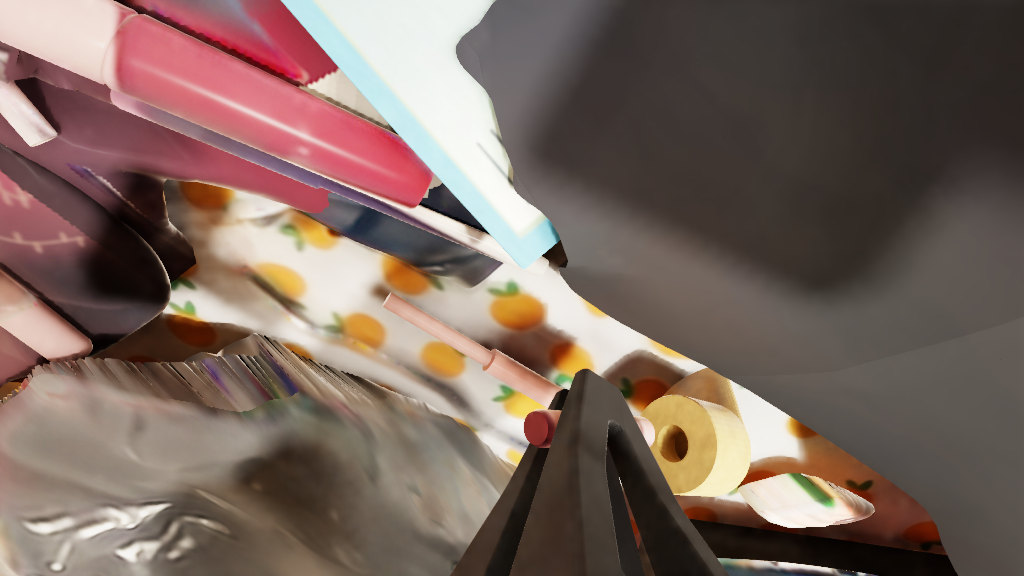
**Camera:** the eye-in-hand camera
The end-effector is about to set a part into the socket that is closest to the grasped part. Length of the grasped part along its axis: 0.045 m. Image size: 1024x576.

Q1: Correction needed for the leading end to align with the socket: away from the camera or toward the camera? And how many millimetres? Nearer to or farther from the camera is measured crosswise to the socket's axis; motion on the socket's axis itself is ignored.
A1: Away, 2.5 mm
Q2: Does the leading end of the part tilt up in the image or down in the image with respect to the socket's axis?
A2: Up
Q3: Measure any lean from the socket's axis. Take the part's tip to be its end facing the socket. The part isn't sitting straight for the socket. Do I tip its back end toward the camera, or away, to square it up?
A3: Away
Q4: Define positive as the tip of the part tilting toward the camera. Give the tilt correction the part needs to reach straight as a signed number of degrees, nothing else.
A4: 3
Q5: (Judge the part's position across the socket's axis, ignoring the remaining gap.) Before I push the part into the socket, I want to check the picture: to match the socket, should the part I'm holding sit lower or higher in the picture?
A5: lower
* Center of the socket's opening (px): (672, 443)
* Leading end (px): (642, 432)
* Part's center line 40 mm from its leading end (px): (550, 428)
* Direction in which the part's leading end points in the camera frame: [0.70, 0.20, 0.69]
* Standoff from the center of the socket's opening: 20.1 mm
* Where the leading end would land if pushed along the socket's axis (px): (680, 439)
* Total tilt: 5 degrees
